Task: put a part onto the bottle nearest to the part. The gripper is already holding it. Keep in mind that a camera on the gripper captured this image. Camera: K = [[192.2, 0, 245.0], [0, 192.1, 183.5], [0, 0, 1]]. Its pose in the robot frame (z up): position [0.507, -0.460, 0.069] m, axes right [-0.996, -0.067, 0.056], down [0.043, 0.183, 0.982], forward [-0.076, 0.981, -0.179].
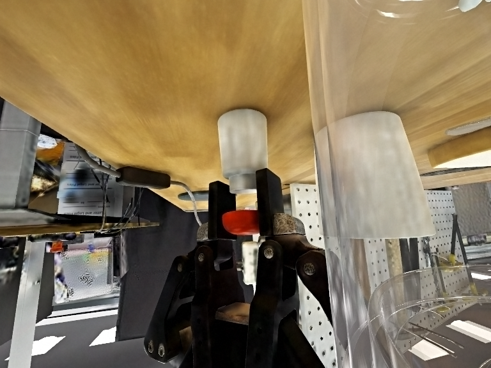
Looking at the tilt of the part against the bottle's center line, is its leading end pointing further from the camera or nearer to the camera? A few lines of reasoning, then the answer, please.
If it were straight, the part would be seen about 89° from end-on
It's seen about 79° from end-on
Its back end leans 89 - 79 = 10° nearer to the camera, so its leading end points further from the camera
Final answer: Further
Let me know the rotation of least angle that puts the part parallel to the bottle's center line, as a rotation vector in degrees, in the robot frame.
[-10, -2, 0]
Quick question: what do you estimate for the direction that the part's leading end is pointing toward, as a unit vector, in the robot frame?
[-0.03, 0.17, -0.99]
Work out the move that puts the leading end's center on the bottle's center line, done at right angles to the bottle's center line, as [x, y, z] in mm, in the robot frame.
[-1.2, 4.7, 0.0]
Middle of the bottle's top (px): (246, 191)
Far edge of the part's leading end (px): (246, 218)
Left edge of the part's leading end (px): (222, 215)
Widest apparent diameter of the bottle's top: 33 px
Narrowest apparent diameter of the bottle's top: 5 px
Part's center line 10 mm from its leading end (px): (246, 231)
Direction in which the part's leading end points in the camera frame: [-0.04, -0.94, 0.34]
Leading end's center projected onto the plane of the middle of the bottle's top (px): (244, 190)
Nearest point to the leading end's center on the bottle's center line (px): (247, 214)
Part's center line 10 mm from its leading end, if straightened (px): (247, 231)
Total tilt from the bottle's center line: 10°
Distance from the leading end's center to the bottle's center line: 4.9 mm
